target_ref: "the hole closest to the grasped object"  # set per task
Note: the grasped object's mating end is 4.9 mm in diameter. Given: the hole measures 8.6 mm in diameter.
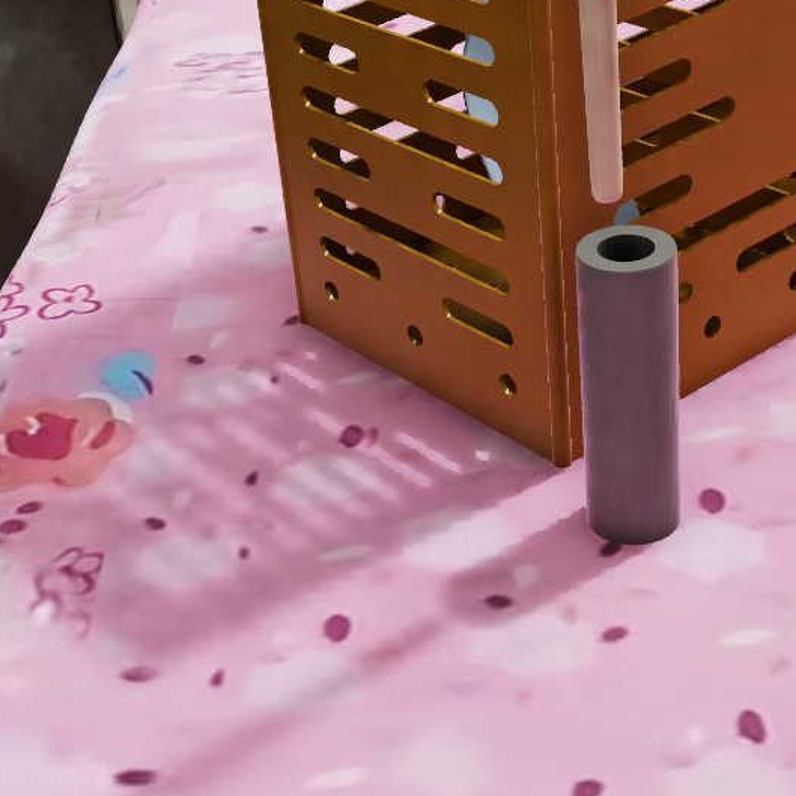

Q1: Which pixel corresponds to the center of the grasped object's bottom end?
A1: (607, 198)

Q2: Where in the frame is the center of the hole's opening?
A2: (625, 248)

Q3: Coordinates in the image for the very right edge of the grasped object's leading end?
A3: (623, 197)

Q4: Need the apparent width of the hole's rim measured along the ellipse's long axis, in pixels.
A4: 59 px

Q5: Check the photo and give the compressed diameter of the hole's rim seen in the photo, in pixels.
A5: 27 px

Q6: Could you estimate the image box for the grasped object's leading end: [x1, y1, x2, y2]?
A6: [592, 190, 623, 206]

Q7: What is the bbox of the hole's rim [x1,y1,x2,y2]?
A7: [596, 234, 655, 262]

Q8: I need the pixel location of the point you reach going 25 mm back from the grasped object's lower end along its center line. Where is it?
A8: (599, 45)

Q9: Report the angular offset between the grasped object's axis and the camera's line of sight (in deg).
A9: 59°

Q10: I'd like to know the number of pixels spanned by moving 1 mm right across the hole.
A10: 6.8

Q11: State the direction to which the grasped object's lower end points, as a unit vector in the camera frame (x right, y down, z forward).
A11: [0.16, 0.81, 0.56]

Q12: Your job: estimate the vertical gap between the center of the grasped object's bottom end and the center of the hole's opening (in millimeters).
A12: 9.8 mm

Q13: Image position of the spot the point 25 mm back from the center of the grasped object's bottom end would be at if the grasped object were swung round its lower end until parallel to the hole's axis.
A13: (602, 39)

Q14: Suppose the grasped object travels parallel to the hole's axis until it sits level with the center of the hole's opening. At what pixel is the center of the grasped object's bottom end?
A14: (609, 256)

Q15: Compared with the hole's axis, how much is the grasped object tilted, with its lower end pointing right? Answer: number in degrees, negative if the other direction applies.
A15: +1

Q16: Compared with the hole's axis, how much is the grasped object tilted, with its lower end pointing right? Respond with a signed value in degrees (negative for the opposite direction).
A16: +1

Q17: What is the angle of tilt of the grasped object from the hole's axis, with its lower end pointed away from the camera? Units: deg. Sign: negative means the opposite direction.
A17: +4

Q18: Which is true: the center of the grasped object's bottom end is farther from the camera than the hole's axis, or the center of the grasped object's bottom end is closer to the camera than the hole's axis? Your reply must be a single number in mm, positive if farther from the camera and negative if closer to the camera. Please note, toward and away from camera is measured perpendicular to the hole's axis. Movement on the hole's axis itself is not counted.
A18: -2.6

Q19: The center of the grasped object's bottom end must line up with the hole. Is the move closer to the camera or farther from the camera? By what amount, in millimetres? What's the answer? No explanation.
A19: farther, 2.6 mm
